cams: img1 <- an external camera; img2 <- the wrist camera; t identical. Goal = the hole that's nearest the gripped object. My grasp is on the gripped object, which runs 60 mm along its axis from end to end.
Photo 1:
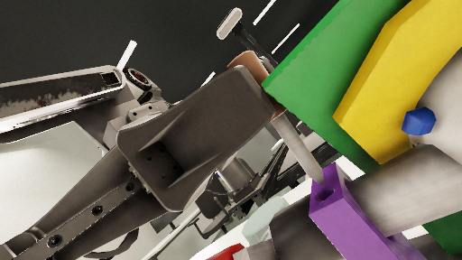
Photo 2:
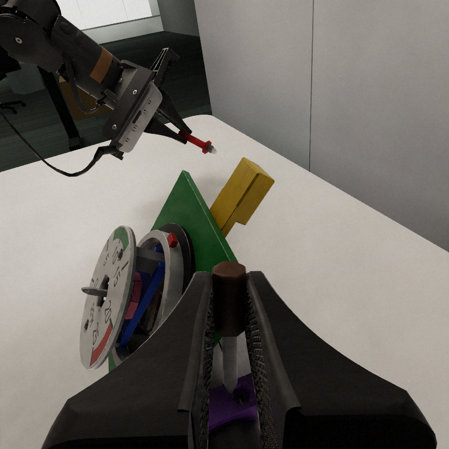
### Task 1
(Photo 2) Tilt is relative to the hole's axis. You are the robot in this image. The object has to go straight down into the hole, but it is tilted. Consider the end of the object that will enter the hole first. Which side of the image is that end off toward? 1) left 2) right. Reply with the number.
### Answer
1
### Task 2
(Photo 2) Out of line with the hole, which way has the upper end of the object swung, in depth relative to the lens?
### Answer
Away from the lens
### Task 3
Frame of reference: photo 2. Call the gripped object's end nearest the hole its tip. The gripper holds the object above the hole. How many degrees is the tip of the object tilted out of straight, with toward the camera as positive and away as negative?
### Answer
+11°
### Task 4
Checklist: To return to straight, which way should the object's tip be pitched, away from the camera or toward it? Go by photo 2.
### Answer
The tip should be pitched 11° away from the camera.
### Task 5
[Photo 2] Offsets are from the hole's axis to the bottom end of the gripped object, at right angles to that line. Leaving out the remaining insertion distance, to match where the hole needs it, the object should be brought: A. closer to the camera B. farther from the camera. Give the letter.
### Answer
A
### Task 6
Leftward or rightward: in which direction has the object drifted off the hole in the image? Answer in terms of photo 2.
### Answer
Leftward
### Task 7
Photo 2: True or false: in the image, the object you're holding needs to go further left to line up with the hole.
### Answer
False
